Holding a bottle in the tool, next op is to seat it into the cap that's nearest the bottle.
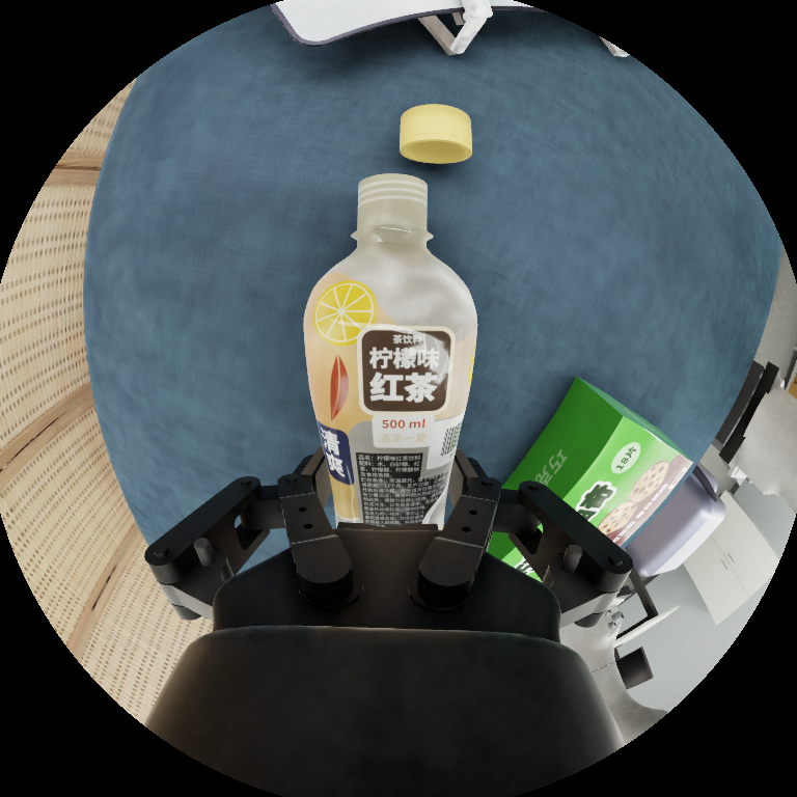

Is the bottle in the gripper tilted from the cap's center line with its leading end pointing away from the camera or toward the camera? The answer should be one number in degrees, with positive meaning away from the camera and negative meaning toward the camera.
+5

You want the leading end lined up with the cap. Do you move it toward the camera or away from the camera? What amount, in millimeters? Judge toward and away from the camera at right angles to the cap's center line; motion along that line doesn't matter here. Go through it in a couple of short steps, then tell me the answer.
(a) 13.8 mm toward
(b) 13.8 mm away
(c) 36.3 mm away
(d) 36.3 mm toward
Leading end at (392, 185), cap at (435, 152)
Gap along the axis ≈ 20.8 mm
Pushed straight in, it lands at (393, 139)
Its miss has a component of 12.0 px toward the camera
Scale that way ≈ 0.87 px/mm
Offset = 12.0 / 0.87 = 13.8 mm
So: b

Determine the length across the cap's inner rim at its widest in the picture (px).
62 px

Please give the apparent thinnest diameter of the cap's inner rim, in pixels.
21 px

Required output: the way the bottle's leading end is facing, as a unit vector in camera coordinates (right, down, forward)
[0.02, -0.93, -0.37]

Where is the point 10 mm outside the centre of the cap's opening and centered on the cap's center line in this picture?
(435, 172)
